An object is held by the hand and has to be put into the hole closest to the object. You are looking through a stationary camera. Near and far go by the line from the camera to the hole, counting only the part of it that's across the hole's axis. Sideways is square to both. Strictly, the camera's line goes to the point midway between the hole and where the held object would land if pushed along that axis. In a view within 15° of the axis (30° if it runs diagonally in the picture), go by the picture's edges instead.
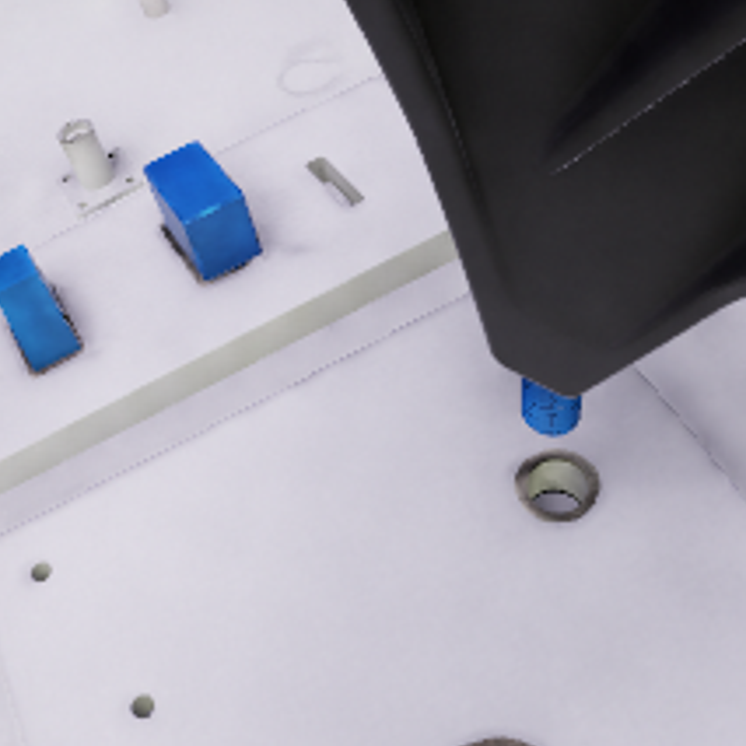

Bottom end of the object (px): (550, 413)
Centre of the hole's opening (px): (557, 485)
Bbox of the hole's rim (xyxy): [526, 457, 588, 513]
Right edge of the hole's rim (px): (588, 487)
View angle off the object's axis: 36°
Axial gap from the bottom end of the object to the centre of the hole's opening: 16.3 mm
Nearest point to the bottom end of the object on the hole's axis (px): (562, 419)
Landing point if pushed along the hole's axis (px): (547, 479)
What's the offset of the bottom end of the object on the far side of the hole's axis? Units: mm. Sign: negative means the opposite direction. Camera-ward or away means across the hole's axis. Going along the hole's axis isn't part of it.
0.8
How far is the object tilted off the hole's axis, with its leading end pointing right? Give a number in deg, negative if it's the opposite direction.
1
